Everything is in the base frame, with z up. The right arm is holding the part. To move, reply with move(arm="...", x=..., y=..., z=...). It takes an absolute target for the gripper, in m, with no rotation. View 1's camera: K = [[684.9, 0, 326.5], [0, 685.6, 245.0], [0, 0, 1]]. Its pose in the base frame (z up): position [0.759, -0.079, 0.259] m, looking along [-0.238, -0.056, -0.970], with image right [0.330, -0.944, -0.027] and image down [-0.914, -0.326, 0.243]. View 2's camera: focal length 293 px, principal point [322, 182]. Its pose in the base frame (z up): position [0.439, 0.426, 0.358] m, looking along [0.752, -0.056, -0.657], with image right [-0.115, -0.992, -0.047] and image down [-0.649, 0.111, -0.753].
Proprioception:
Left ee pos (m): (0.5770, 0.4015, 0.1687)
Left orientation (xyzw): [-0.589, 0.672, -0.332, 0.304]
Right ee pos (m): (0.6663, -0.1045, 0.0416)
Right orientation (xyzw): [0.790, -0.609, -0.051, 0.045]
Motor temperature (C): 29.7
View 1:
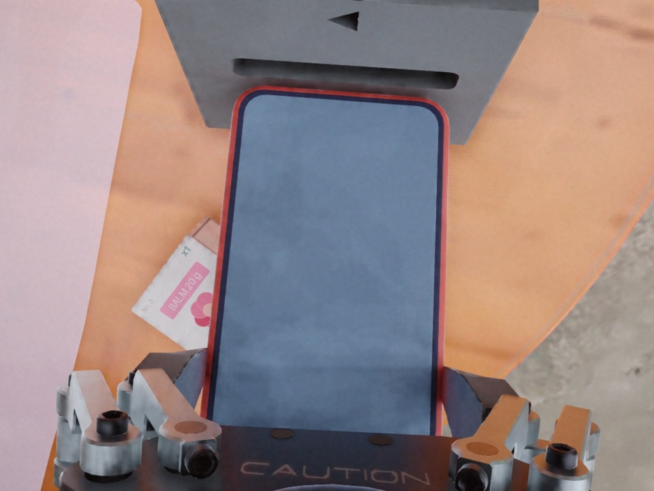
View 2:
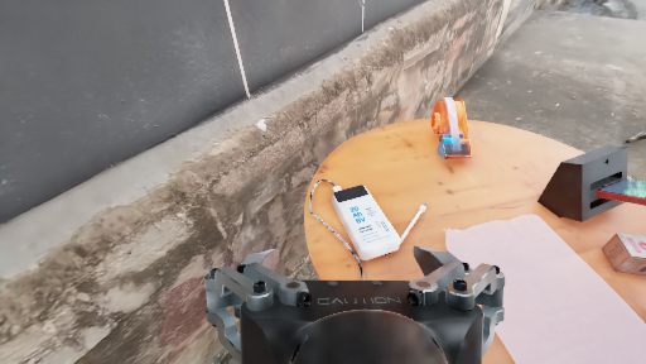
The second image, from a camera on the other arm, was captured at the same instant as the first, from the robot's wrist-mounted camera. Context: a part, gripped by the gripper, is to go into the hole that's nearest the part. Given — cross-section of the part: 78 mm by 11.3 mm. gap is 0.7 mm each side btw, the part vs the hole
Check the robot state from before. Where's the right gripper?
(0.6663, -0.1045, 0.0416)
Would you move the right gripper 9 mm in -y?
move(arm="right", x=0.6663, y=-0.1135, z=0.0416)
